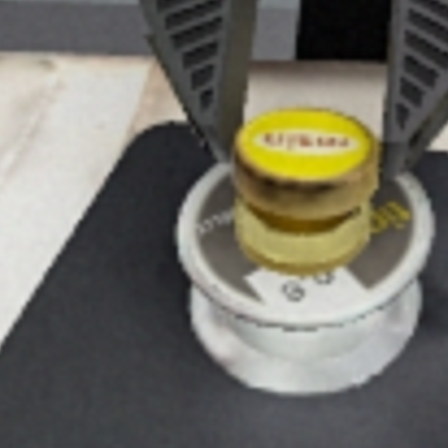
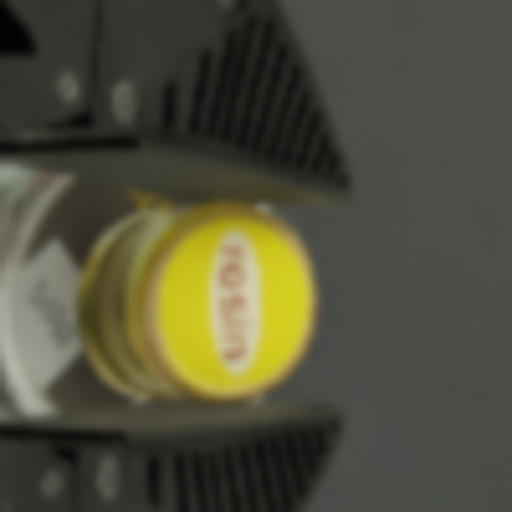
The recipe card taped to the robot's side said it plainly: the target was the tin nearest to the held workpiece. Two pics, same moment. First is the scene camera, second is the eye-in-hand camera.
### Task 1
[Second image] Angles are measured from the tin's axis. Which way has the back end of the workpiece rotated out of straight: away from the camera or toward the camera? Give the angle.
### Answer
Toward the camera, 10°

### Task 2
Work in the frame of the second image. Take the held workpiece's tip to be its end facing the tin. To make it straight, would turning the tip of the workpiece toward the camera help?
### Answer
Yes

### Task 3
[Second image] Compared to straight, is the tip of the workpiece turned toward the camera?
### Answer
No
